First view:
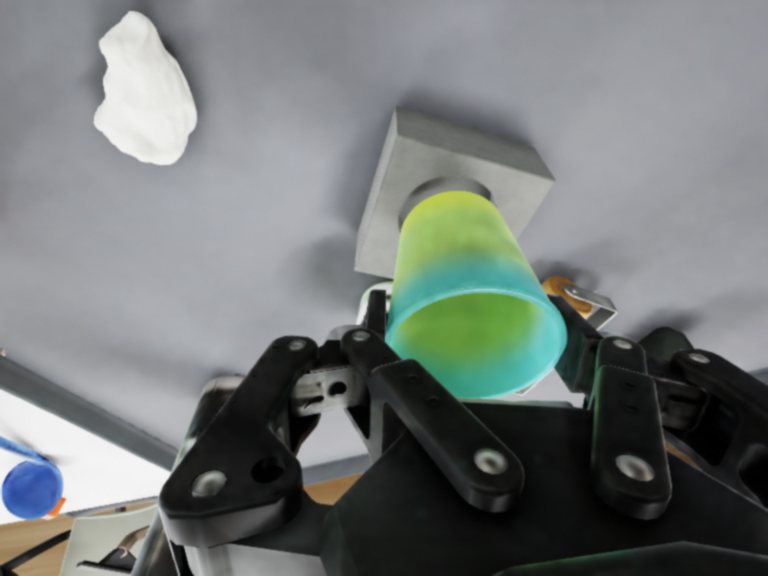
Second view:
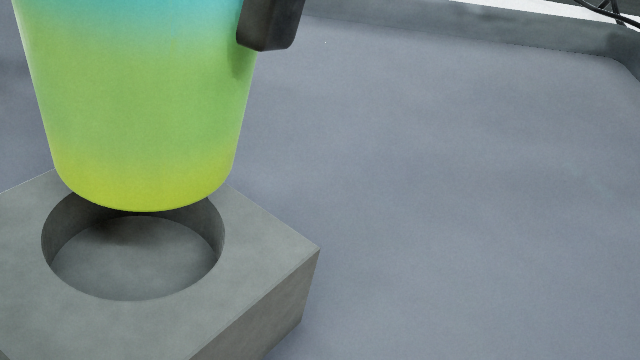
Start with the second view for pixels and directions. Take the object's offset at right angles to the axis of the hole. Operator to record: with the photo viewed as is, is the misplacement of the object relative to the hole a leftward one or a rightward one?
Rightward

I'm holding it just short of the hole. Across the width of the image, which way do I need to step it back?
To the left.

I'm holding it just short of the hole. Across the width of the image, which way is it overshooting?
To the right.

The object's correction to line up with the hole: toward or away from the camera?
Toward

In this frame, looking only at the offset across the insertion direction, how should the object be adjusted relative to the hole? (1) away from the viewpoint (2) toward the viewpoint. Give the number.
2

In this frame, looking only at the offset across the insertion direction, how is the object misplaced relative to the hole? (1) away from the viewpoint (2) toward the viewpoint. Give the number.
1
